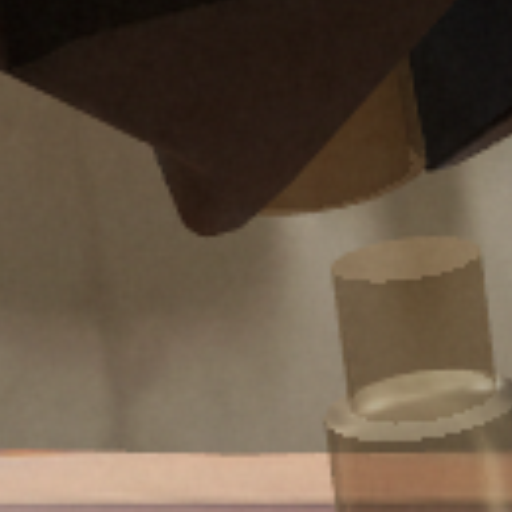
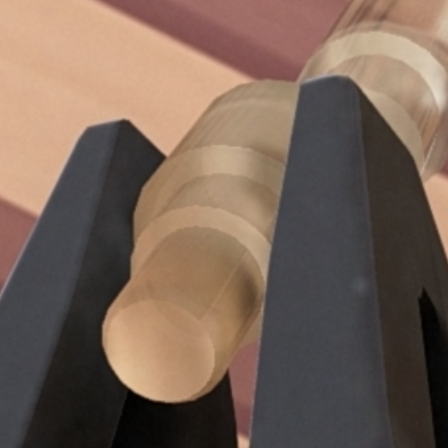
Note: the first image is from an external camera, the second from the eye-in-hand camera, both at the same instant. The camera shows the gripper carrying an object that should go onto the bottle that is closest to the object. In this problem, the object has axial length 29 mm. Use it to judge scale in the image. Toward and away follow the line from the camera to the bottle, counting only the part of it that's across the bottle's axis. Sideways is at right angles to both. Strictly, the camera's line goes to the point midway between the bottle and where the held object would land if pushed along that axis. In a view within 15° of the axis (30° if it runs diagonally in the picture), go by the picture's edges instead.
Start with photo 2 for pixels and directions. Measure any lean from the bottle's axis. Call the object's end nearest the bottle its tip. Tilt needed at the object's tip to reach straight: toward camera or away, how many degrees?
Away, 6.0°
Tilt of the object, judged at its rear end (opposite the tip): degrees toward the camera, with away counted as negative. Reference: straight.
-6.0°
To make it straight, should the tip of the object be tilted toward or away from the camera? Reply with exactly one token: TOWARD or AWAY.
AWAY
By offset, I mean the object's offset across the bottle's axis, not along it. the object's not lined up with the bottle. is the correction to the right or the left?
to the right
